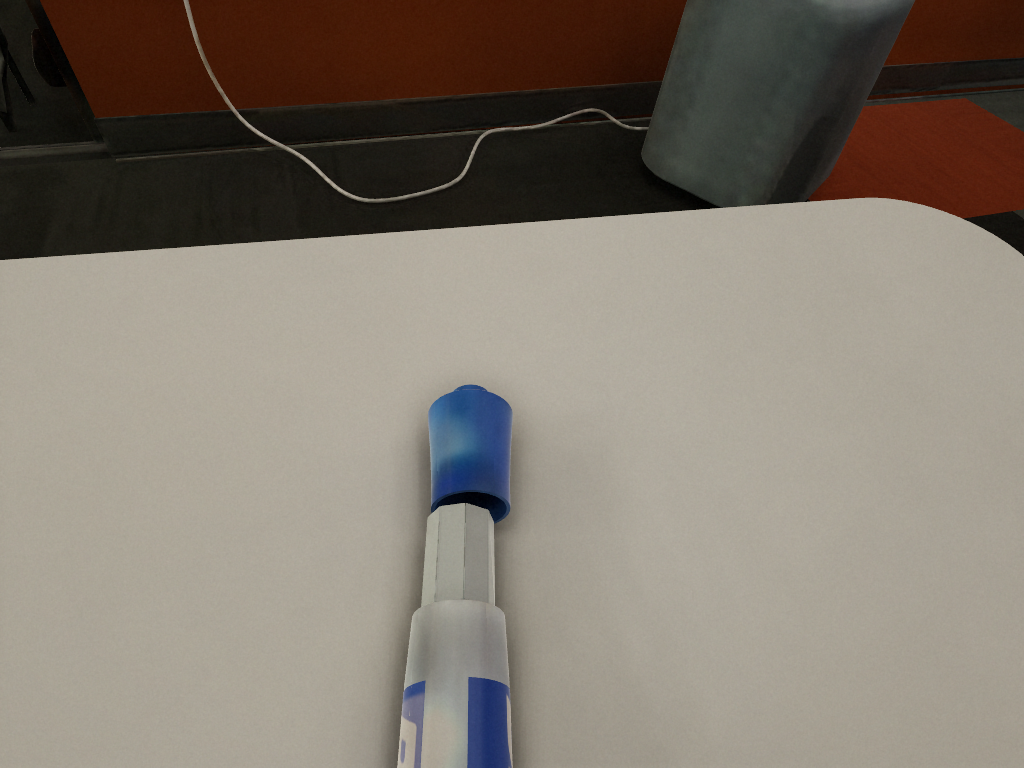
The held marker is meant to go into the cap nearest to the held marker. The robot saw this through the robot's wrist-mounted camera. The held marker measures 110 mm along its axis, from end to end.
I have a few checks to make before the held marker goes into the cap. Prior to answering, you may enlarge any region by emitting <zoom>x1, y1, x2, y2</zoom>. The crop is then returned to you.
<zoom>320, 428, 660, 768</zoom>
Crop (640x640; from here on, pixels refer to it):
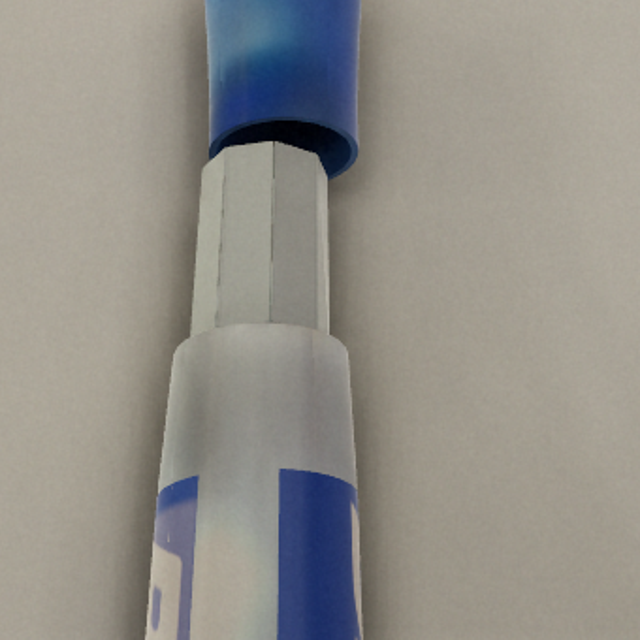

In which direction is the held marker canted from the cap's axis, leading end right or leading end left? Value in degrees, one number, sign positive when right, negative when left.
+0.7

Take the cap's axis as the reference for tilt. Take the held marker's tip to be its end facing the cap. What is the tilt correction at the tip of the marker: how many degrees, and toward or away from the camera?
2.2° toward the camera

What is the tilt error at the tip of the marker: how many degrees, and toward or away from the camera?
2.2° away from the camera

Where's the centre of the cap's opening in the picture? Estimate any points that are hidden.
[283, 154]

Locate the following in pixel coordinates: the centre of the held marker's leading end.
[265, 173]

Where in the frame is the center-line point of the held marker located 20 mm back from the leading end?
[260, 369]

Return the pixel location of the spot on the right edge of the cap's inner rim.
[351, 153]

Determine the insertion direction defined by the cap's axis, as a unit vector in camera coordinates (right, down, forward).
[-0.05, -0.77, 0.64]

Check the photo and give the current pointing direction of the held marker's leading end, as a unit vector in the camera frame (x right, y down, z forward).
[-0.04, -0.74, 0.67]

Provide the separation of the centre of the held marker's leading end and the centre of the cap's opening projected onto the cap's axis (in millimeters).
2.3

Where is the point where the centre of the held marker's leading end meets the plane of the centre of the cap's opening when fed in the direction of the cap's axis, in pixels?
[265, 152]

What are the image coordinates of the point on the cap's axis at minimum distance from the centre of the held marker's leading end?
[283, 174]
